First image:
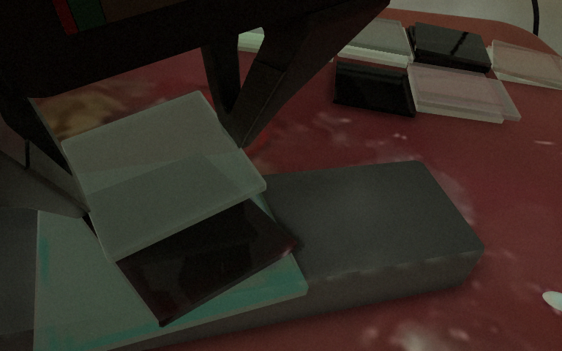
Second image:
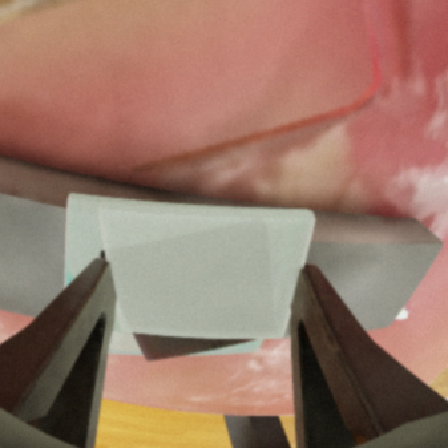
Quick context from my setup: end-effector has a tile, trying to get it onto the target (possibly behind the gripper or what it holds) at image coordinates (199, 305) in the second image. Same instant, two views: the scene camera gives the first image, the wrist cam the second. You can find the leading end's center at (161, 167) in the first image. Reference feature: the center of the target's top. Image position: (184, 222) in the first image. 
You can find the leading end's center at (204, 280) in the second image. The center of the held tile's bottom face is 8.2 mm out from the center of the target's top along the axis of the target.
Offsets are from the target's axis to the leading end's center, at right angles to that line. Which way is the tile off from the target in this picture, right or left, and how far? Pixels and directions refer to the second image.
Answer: Right, 3.3 mm
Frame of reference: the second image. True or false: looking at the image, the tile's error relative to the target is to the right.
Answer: True
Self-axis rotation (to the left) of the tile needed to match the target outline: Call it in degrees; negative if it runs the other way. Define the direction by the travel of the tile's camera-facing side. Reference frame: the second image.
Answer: +10.0
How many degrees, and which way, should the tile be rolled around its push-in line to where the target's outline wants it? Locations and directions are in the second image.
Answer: 10.0° counterclockwise.
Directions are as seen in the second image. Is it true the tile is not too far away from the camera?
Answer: Yes
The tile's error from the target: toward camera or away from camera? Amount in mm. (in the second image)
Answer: Toward camera, 18.9 mm.
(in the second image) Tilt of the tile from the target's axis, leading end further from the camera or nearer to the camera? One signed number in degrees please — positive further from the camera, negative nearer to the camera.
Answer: -3.4
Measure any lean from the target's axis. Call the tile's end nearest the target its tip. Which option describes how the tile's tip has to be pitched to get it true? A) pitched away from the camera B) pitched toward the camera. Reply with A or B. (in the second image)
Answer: A
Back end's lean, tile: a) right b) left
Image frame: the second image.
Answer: b
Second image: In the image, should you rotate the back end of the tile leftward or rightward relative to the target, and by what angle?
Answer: Rightward, 13.1°
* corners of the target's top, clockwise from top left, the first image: (70, 201), (200, 150), (298, 243), (161, 329)
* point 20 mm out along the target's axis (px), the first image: (184, 176)
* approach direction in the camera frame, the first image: [-0.14, 0.75, 0.65]
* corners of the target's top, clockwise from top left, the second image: (98, 257), (267, 220), (276, 334), (146, 364)
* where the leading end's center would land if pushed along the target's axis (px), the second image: (199, 262)
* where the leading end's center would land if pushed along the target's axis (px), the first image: (162, 185)
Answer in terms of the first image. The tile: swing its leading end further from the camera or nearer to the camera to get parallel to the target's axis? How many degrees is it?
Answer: nearer, 9.6 degrees
